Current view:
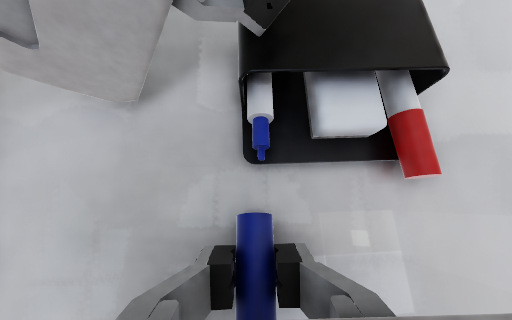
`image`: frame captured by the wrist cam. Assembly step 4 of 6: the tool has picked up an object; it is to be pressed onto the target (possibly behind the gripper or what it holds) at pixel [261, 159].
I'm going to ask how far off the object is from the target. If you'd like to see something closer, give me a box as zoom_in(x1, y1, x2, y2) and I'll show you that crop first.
zoom_in(170, 120, 340, 290)
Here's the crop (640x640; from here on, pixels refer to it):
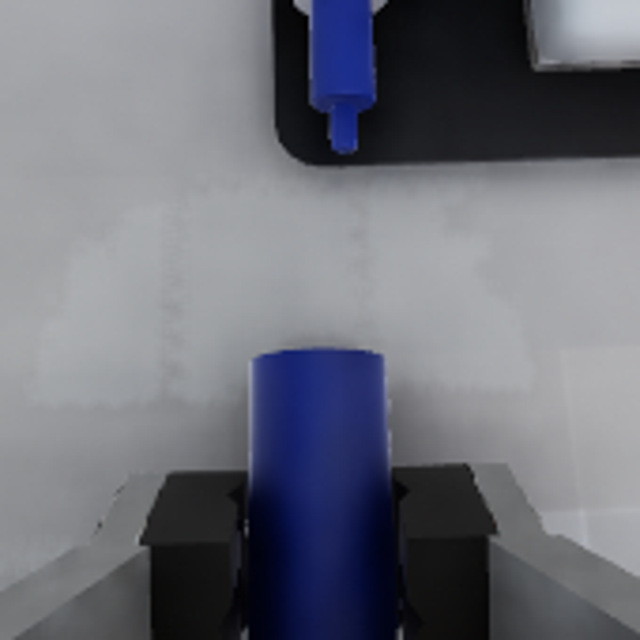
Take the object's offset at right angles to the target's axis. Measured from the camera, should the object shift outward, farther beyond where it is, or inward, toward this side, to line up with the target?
Outward
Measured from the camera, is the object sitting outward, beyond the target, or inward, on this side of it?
Inward
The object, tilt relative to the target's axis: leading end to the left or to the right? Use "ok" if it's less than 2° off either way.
ok
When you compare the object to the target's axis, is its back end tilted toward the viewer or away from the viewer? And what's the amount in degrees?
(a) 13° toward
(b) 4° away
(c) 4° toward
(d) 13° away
a
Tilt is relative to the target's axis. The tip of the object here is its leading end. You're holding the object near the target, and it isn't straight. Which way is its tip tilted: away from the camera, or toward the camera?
away
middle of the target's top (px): x=344, y=150
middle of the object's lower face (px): x=318, y=361
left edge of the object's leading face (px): x=250, y=363
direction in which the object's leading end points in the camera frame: [-0.02, -0.88, 0.47]
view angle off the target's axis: 75°
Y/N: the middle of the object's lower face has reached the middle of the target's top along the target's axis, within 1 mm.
no
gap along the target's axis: 32.8 mm
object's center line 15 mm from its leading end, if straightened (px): x=321, y=480
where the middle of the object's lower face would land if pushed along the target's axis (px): x=312, y=135
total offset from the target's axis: 10.8 mm
